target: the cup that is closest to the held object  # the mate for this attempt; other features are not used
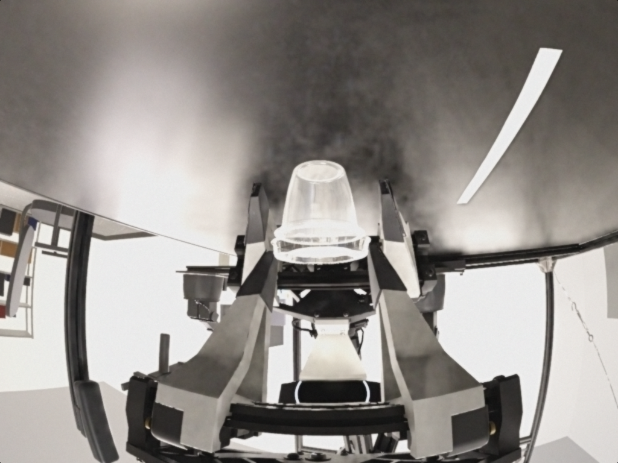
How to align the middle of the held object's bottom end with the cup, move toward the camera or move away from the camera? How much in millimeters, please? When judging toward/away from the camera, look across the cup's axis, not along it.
Hard to tell from this view: probably between 0 mm and 10 mm away. A closer look or another angle would help.
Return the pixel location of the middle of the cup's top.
[319, 237]
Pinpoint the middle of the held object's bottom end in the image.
[320, 242]
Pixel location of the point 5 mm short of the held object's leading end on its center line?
[321, 253]
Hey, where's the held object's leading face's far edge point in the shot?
[320, 251]
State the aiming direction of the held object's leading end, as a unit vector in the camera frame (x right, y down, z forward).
[-0.02, -0.97, 0.24]
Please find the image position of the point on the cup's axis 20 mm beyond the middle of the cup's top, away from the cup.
[319, 277]
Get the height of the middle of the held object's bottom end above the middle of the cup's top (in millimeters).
3 mm
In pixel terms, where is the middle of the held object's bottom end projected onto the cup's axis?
[319, 243]
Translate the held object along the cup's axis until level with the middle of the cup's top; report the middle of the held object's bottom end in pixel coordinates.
[320, 236]
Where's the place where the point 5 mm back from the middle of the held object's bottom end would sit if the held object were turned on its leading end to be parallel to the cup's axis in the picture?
[320, 253]
